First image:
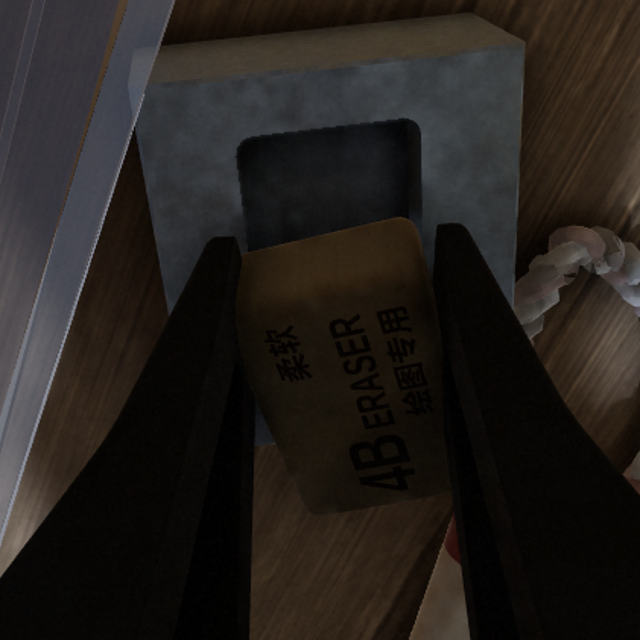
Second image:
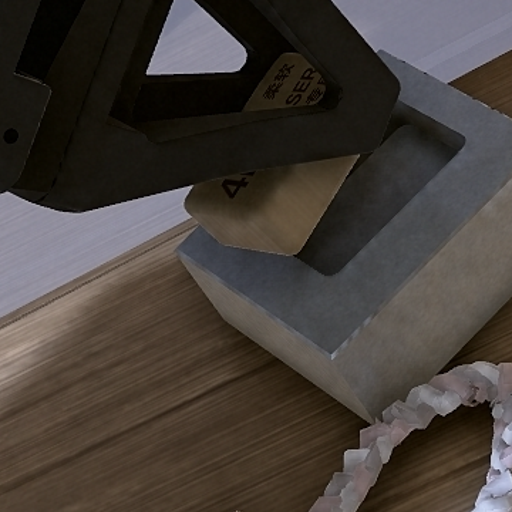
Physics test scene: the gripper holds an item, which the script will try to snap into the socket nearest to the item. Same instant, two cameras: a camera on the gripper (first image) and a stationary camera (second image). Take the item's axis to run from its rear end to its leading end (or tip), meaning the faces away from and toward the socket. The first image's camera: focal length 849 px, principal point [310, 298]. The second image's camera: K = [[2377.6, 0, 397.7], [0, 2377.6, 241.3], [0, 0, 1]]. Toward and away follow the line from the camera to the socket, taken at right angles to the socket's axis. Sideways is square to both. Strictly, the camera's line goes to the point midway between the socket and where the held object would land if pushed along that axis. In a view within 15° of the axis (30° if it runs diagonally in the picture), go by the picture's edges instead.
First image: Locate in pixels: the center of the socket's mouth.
[337, 258]
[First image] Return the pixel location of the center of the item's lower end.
[355, 344]
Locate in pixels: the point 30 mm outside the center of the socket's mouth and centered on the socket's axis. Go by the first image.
[382, 366]
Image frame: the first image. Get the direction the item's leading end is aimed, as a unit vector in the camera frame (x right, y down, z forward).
[0.02, -0.59, 0.80]
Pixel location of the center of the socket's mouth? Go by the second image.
[361, 184]
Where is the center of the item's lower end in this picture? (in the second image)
[309, 173]
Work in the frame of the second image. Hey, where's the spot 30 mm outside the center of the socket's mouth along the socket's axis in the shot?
[298, 85]
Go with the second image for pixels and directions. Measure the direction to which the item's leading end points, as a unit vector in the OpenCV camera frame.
[0.58, 0.58, 0.58]
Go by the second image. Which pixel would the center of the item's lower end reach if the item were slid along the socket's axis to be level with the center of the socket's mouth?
[334, 211]
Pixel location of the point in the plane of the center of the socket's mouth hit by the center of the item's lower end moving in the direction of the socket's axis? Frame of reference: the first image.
[340, 303]
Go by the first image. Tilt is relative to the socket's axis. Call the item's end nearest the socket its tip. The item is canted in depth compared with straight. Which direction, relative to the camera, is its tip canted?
Toward the camera
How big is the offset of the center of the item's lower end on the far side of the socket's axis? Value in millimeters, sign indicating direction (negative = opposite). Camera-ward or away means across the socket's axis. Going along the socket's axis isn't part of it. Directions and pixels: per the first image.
7.5
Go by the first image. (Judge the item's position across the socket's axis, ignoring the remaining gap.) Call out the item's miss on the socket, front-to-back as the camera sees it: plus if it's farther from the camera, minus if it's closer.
+7.5 mm
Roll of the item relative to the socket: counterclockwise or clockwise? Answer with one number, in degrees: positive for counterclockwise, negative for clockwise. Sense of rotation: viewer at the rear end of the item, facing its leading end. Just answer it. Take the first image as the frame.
13
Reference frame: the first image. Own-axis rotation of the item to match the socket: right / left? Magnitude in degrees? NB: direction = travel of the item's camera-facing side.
13 deg right
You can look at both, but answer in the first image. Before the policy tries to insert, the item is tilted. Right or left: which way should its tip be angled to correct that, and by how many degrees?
Left, 12 degrees
